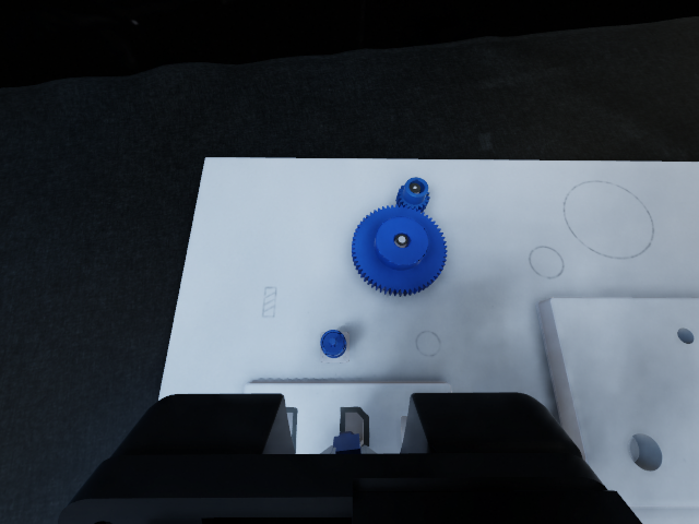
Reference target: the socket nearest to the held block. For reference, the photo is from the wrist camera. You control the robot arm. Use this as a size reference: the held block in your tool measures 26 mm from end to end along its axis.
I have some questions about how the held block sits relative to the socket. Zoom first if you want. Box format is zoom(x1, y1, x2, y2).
zoom(280, 380, 390, 490)
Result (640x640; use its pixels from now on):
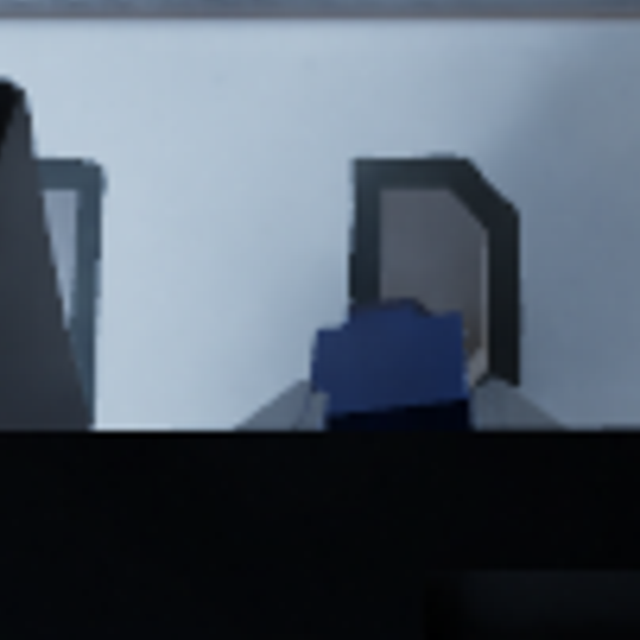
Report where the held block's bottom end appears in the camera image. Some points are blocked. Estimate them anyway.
x=401, y=401
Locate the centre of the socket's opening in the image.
x=434, y=300
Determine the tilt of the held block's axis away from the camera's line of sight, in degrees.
23°
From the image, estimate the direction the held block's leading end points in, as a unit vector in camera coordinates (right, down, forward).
[0.00, 0.14, 0.99]
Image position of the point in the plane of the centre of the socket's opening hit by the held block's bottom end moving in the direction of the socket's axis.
x=400, y=378
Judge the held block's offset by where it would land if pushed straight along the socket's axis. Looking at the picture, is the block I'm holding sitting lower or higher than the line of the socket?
lower
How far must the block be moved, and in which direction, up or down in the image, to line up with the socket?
6.3 mm up
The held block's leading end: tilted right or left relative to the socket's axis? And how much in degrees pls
Unclear from this view: probably between 16° left and 15° right. I'd look again from closer, or from another side.
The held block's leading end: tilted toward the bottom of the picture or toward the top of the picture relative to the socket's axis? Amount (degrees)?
Can't tell exactly from this view: probably between 31° up and 3° up. I'd look again from closer, or from another side.
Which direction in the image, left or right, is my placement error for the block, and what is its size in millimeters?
Left, 3.1 mm
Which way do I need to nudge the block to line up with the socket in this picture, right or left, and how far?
Right, 3.1 mm
